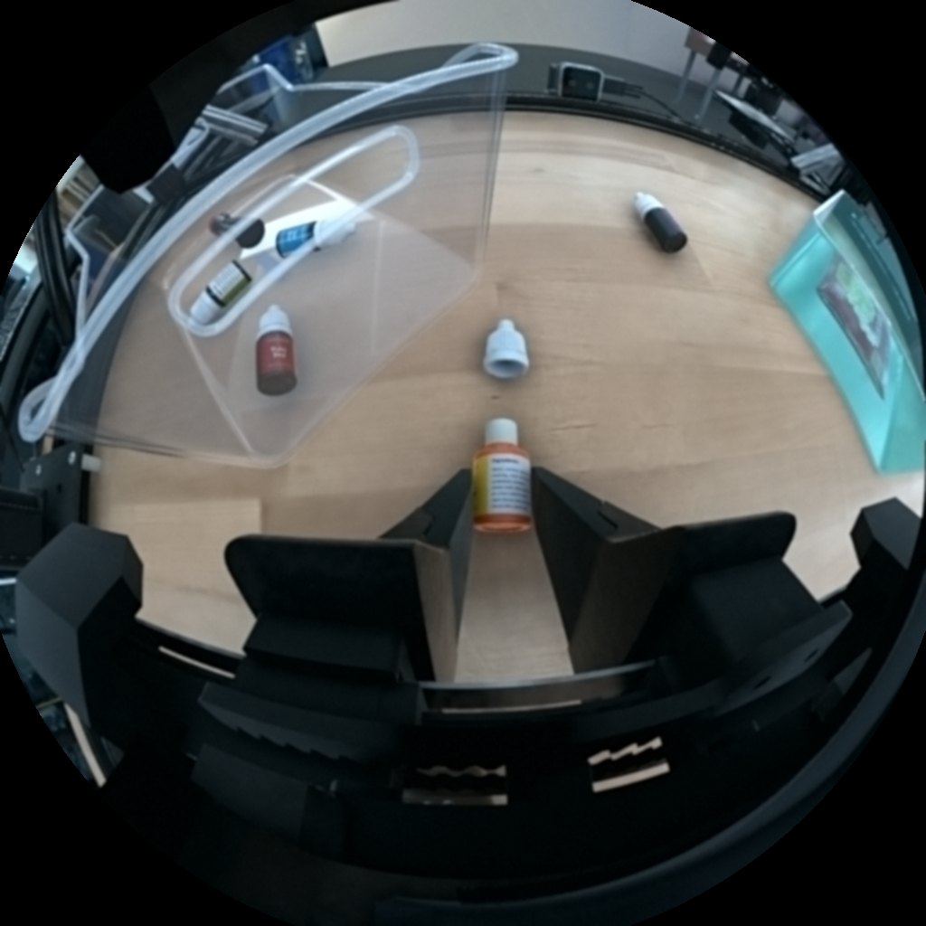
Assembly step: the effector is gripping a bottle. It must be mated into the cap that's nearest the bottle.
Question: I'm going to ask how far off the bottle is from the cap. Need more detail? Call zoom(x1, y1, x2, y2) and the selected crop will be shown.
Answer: zoom(370, 280, 650, 560)
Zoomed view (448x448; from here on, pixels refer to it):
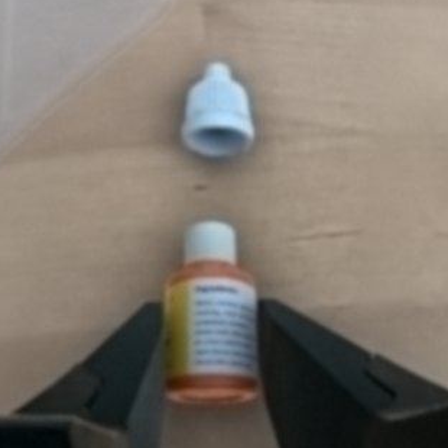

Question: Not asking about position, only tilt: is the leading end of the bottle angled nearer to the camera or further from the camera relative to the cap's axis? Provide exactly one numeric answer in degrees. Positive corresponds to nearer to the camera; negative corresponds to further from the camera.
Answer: -10

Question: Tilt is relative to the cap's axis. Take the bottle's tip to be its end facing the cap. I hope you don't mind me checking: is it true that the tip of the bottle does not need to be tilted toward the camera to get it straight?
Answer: No

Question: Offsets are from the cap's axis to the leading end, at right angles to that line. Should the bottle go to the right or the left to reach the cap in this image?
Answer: The right

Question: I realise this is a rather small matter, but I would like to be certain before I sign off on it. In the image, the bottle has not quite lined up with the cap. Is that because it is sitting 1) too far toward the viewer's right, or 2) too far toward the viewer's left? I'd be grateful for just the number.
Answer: 2

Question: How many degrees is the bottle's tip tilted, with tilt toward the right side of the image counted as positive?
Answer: -2°

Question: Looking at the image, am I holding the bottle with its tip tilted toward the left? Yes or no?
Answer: Yes

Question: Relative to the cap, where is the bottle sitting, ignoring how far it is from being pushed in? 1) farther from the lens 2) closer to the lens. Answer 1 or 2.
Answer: 2

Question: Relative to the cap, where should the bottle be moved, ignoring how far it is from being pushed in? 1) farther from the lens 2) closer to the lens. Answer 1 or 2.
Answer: 1
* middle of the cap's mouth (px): (217, 142)
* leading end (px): (209, 233)
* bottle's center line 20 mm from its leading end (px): (210, 320)
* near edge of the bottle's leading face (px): (209, 222)
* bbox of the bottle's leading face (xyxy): [185, 222, 234, 244]
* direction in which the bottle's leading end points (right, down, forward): [0.03, -0.93, 0.36]

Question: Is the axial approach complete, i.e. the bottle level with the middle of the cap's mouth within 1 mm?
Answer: no
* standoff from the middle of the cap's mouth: 24 mm
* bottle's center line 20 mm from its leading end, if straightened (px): (207, 323)
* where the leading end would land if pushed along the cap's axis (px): (210, 136)
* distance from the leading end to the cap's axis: 4 mm
